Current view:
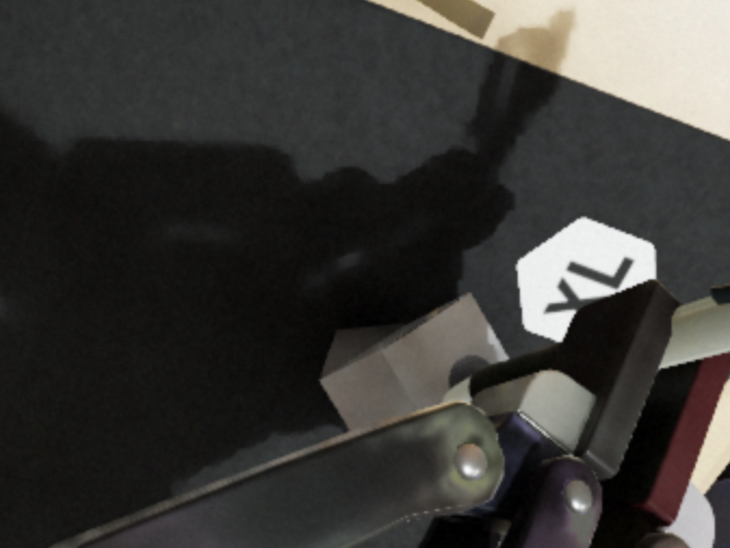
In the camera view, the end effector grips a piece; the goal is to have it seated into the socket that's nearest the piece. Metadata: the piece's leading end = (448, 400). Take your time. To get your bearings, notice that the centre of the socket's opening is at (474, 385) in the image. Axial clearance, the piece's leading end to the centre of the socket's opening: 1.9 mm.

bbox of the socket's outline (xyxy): [448, 354, 500, 415]
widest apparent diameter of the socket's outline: 62 px
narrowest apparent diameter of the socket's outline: 49 px
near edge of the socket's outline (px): (450, 393)
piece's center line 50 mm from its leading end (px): (579, 363)
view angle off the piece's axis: 33.9°
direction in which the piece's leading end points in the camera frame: [-0.49, 0.16, 0.85]
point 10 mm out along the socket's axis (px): (497, 377)
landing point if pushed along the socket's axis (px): (444, 402)

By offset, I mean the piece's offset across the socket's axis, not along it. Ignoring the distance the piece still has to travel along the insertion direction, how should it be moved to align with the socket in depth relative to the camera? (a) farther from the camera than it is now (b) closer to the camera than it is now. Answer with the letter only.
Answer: a

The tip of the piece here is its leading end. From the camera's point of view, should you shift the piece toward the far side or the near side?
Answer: The far side

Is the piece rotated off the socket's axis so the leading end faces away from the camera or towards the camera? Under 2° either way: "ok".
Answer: ok

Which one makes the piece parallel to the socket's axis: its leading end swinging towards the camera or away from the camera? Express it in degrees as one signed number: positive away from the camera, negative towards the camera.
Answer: -1.4

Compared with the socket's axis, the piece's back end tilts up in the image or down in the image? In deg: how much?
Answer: down, 1.4°
